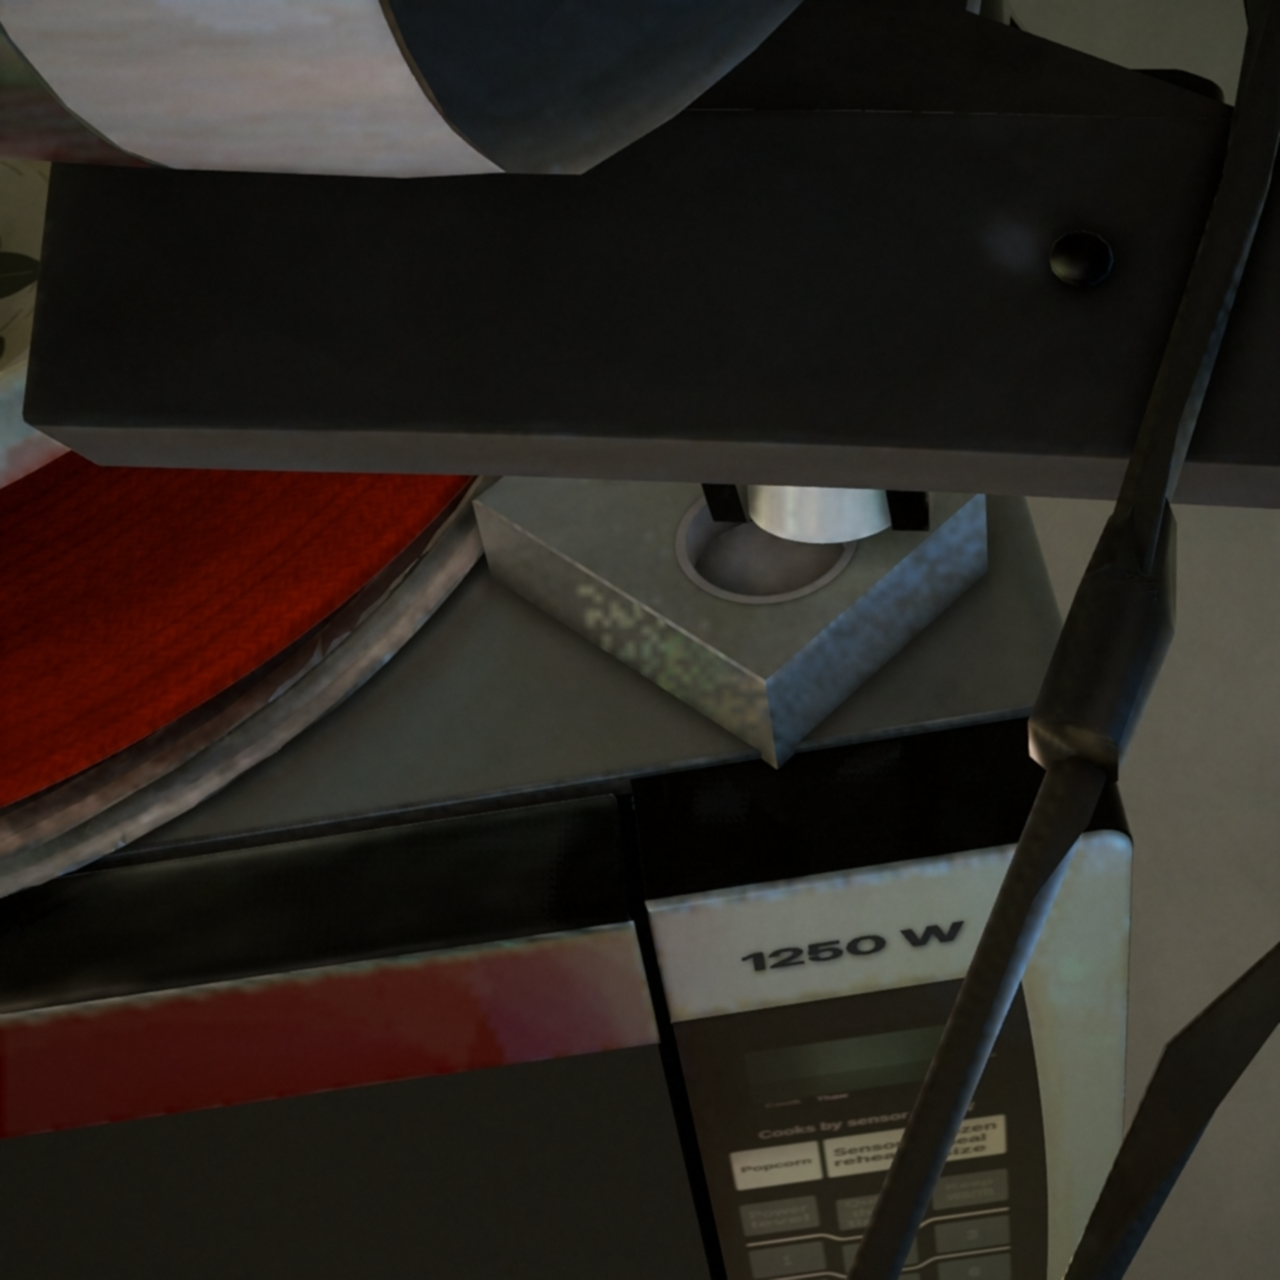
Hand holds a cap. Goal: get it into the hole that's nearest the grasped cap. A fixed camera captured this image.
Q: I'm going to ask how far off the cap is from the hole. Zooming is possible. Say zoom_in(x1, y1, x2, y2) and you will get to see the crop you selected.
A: zoom_in(610, 330, 1040, 760)
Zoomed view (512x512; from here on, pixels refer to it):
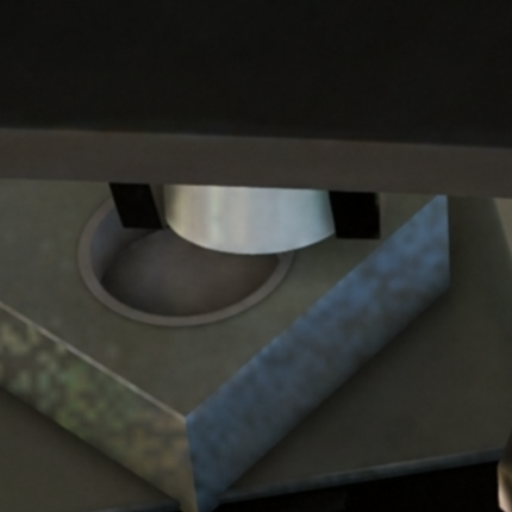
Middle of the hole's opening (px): (186, 246)
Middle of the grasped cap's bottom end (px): (258, 209)
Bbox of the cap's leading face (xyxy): [162, 164, 355, 257]
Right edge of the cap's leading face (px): (354, 203)
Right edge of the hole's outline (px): (283, 234)
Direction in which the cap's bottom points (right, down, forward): [0.07, 0.85, 0.53]
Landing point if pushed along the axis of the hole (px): (262, 249)
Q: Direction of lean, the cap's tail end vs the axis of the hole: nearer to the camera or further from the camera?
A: Further
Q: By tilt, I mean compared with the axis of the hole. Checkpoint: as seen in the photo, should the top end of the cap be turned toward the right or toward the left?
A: left
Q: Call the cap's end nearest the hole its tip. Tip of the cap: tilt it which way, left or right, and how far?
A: 3.5° to the right
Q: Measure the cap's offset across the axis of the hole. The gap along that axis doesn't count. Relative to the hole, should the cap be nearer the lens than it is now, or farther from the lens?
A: Farther
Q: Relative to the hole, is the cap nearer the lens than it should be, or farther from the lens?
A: Nearer
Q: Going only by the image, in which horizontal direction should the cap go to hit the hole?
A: Leftward
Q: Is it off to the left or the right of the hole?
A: right
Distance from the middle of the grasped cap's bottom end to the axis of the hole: 12.3 mm
